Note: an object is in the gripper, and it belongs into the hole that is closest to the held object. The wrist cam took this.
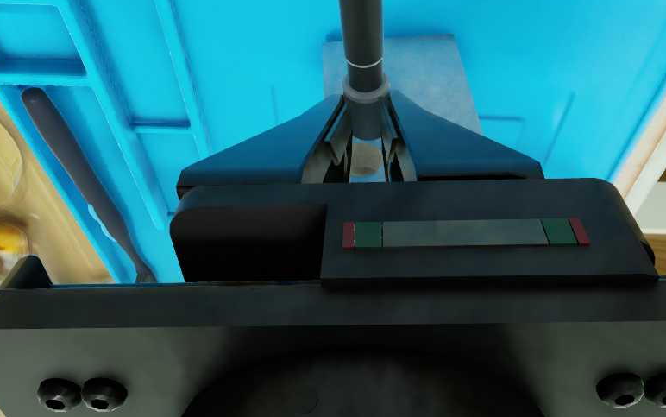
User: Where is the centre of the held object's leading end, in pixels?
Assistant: (368, 125)
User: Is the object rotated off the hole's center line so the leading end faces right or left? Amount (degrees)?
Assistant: 1° right
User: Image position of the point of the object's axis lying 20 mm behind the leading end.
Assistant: (365, 79)
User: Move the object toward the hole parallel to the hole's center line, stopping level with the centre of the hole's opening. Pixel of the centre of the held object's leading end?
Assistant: (370, 163)
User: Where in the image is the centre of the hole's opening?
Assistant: (361, 159)
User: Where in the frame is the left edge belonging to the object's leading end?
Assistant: (347, 126)
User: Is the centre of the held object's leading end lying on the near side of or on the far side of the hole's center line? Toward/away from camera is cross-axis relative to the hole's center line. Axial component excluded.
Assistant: Near side
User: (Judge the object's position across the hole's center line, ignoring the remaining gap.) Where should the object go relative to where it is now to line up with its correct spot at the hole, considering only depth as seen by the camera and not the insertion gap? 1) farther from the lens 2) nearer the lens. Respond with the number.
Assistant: 1
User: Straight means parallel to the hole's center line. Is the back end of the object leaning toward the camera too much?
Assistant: Yes
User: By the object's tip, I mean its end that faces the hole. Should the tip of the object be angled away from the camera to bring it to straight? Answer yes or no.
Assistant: no
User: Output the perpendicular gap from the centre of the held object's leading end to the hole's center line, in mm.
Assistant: 3.5
